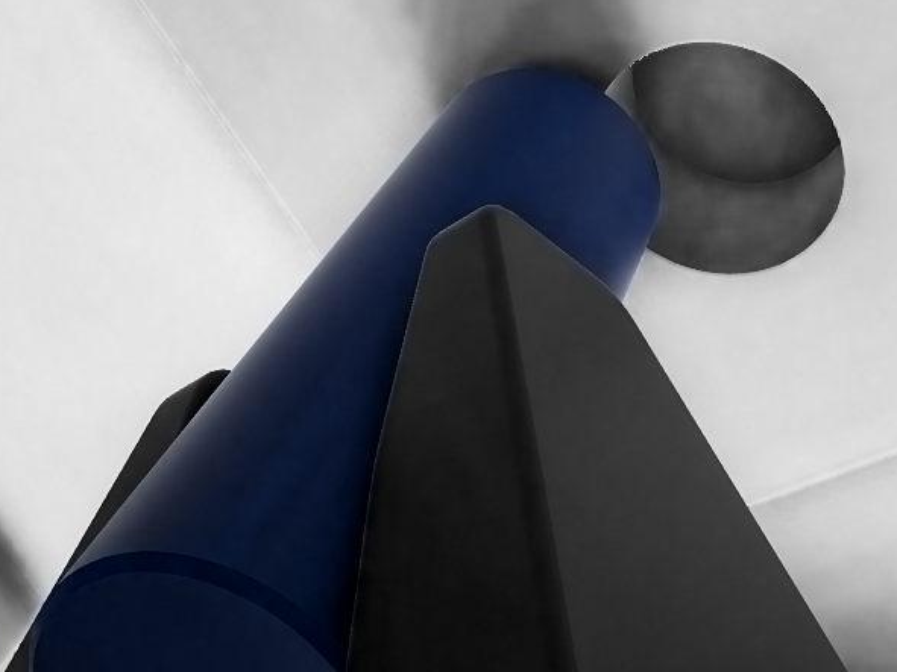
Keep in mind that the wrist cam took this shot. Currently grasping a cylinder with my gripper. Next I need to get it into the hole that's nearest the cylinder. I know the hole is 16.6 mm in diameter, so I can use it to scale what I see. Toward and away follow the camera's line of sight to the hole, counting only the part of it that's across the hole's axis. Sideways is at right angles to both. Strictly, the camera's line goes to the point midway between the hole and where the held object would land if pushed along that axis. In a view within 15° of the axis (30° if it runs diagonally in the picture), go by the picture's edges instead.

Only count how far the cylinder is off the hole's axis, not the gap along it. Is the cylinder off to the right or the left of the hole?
It's off to the left.
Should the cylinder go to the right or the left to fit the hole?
It should go to the right.
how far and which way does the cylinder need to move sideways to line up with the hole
9.7 mm right
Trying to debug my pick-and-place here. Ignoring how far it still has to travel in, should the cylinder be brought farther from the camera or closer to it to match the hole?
Closer
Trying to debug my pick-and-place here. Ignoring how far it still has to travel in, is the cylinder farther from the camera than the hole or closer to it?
Farther
